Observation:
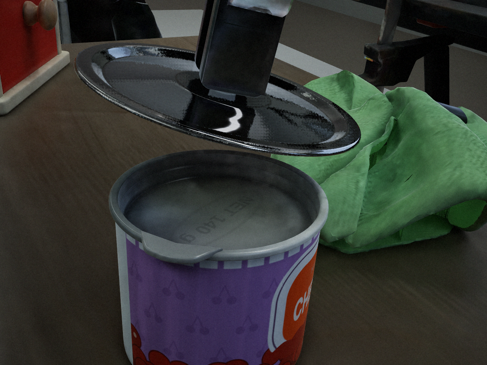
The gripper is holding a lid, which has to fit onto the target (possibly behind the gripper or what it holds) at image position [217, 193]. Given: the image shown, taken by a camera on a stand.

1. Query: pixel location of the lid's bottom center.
[221, 96]

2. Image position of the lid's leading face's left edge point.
[78, 59]

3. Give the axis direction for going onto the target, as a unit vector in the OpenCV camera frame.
[-0.06, 0.89, 0.46]

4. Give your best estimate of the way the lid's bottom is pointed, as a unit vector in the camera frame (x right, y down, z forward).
[-0.26, 0.88, 0.40]

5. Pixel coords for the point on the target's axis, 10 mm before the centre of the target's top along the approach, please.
[218, 163]

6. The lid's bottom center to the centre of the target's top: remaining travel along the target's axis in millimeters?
19.4 mm

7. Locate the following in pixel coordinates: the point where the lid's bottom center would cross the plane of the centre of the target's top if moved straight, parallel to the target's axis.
[219, 147]

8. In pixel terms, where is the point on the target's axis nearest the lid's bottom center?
[219, 134]

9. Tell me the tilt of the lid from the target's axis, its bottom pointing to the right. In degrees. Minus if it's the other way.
-11.9

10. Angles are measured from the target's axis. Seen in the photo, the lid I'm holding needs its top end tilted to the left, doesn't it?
Yes

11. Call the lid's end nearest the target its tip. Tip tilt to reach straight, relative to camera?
2.1° away from the camera.

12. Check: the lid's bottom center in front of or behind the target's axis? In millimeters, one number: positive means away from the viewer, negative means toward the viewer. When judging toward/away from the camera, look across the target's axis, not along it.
+34.9

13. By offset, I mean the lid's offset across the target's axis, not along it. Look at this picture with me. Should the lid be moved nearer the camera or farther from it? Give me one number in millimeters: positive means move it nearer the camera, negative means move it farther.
+34.9 mm
